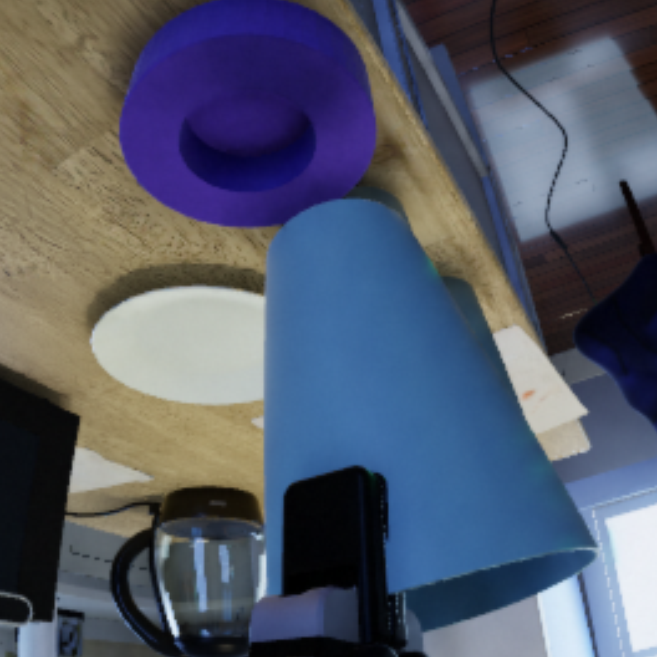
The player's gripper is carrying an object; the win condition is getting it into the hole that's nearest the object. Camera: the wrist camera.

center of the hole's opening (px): (247, 144)
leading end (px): (338, 250)
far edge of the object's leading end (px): (337, 296)
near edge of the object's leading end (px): (341, 196)
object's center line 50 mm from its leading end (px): (370, 367)
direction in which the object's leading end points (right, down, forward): [-0.24, -0.77, 0.59]
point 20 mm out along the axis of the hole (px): (245, 176)
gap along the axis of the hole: 70 mm
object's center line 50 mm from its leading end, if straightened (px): (350, 376)
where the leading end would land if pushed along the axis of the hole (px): (328, 124)

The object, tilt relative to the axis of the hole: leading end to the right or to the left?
left

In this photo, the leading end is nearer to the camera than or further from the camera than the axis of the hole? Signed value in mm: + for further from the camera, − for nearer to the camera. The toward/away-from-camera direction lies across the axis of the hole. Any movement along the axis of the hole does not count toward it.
-11

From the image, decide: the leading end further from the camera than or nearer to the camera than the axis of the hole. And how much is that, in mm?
nearer, 11 mm

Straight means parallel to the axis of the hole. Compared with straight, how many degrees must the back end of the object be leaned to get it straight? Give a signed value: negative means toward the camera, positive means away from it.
+5°

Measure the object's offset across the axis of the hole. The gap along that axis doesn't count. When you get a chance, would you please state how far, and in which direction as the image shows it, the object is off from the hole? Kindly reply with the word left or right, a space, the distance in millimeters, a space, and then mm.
right 35 mm

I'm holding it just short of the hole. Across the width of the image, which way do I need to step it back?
To the left.
